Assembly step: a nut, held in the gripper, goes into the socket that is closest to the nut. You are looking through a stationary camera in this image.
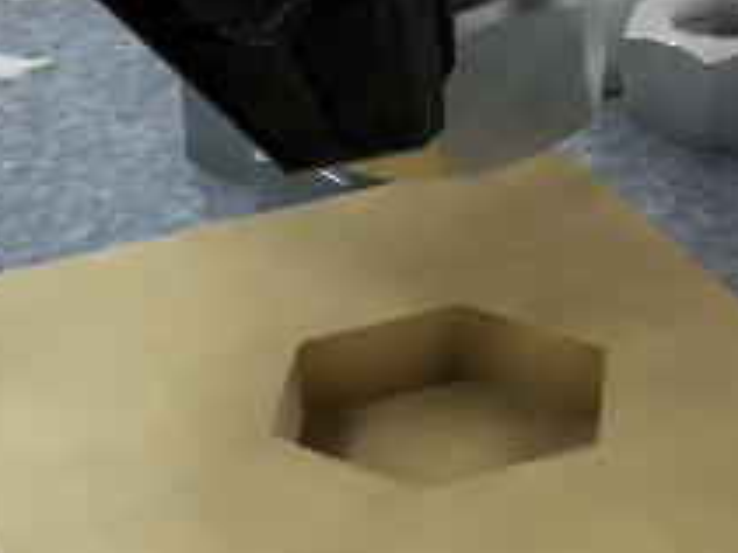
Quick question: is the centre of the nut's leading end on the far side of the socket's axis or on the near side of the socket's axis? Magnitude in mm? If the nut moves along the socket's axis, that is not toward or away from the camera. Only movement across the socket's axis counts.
Far side, 18 mm
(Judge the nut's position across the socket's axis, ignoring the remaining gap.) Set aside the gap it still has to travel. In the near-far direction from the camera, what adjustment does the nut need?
Move it nearer the camera.
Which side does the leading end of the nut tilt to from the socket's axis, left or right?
Right
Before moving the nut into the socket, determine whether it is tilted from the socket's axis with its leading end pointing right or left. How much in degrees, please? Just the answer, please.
Right, 8 degrees
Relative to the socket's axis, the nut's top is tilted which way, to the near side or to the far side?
Near side
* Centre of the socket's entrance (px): (440, 390)
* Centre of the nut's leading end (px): (463, 116)
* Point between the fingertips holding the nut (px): (430, 63)
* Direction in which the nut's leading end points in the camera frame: [0.22, 0.79, 0.57]
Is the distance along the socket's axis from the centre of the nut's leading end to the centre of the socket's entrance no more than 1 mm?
No
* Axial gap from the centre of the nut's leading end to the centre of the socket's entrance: 16 mm
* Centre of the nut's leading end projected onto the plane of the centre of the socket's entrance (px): (468, 288)
